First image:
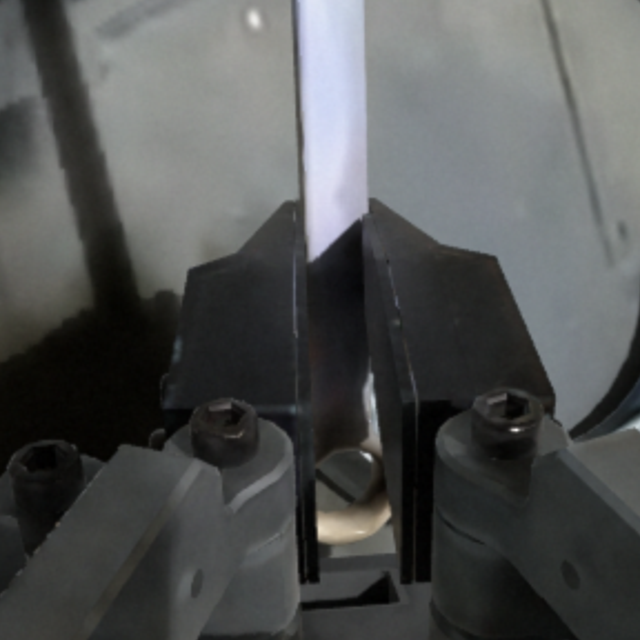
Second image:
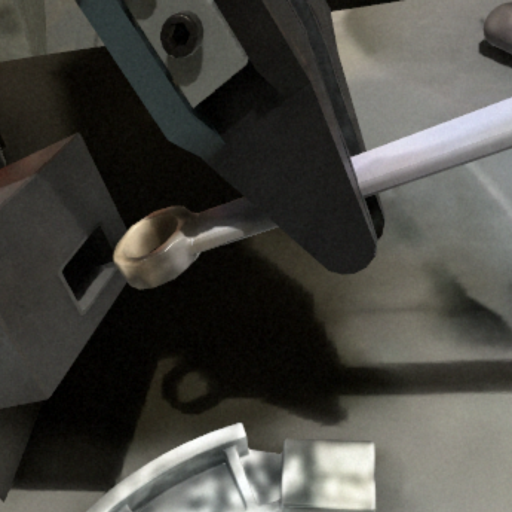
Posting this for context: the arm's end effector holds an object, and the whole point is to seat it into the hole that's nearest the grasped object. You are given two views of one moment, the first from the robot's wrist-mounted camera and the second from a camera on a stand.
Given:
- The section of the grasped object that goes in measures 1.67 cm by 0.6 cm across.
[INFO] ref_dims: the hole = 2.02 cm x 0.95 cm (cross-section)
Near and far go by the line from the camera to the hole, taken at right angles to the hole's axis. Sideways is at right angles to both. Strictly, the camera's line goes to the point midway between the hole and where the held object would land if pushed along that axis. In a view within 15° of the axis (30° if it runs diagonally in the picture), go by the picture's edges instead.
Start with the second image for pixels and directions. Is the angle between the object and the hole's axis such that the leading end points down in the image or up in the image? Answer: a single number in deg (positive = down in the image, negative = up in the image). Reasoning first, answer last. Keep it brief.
Leading end at (122, 259)
50 mm back along its center line: (392, 163)
If it were straight, that would be at (394, 171)
The difference has a component of 8.2 px up in the image
At about 6.82 px/mm, that's 8.2 / 6.82 = 1.2 mm
Its tail end leans asin(1.2 / 50) = 1° that way, so its leading end points down in the image
So: 1
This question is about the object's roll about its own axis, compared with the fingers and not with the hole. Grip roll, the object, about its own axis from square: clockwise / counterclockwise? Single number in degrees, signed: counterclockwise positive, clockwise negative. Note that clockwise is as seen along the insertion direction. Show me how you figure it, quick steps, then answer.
Across its leading end, its midline runs from (114, 247) to (129, 271)
Square in the fingers, that would run from (115, 245) to (128, 273)
So it's rolled about 17° counterclockwise
So: 17
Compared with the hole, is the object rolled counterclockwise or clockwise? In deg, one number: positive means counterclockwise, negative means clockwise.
11
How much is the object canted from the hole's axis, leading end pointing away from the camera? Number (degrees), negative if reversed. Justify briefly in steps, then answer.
Leading end at (122, 259)
50 mm back along its center line: (392, 163)
If it were straight, that would be at (394, 171)
The difference has a component of 0.6 px toward the camera
At about 1.07 px/mm, that's 0.6 / 1.07 = 0.6 mm
Its tail end leans asin(0.6 / 50) = 1° that way, so its leading end points away from the camera
So: 1
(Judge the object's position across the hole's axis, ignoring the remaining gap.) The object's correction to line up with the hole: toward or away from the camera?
Away
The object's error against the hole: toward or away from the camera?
Toward
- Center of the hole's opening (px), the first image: (324, 590)
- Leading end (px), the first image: (340, 535)
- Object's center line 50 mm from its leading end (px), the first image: (331, 179)
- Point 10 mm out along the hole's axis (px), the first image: (321, 527)
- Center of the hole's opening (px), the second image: (91, 266)
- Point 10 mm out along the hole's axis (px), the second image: (132, 253)
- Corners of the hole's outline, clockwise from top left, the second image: (99, 223), (119, 262), (83, 312), (60, 271)
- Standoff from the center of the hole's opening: 8.7 mm
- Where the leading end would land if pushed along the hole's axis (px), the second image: (86, 271)
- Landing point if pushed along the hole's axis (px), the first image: (342, 590)
